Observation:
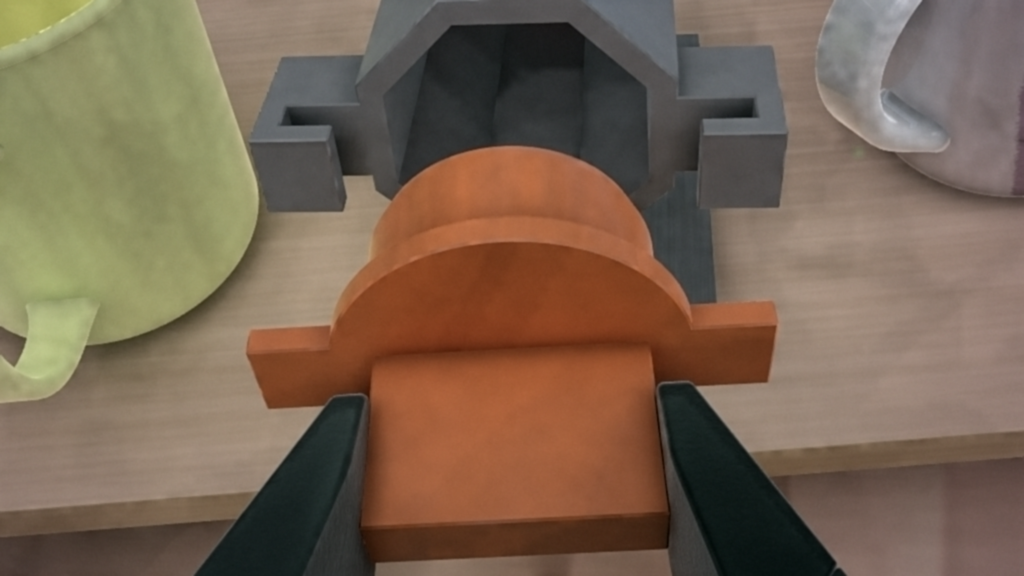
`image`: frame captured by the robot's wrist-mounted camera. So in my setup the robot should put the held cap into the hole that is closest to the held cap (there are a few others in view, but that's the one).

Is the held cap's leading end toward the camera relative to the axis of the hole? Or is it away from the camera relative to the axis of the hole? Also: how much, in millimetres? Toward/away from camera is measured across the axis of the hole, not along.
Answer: 0 mm
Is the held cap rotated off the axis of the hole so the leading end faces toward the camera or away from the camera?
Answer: toward
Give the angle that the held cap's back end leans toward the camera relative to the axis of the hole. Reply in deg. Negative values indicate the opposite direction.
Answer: -4
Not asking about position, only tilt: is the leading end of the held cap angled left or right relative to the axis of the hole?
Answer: left
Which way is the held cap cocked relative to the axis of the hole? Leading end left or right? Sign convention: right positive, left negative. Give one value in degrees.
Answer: -5
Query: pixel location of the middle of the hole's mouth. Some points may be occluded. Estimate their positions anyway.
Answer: (518, 139)
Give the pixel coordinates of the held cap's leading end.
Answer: (510, 243)
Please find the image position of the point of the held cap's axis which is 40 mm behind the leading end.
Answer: (515, 493)
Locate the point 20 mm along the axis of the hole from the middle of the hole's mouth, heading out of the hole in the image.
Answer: (509, 223)
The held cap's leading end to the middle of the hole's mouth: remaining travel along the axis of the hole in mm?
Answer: 24 mm
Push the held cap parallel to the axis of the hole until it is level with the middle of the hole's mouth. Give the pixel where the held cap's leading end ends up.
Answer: (521, 140)
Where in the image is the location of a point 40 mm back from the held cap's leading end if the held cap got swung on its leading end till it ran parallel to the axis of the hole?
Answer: (485, 478)
